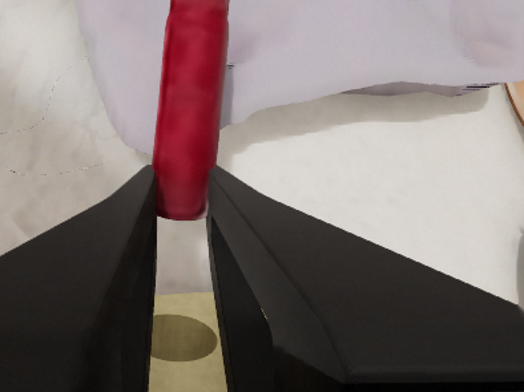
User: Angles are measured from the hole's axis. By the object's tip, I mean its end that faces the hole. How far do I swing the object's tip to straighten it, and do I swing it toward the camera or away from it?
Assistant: 3°, toward the camera
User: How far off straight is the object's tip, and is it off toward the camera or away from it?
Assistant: 3°, away from the camera
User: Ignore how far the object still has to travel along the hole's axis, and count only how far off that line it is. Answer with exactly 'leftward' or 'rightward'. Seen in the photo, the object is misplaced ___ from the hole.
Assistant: leftward
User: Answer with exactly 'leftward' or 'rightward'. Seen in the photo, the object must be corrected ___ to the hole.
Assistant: rightward
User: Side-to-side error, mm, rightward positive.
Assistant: -1.9 mm
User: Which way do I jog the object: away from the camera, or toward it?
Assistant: away
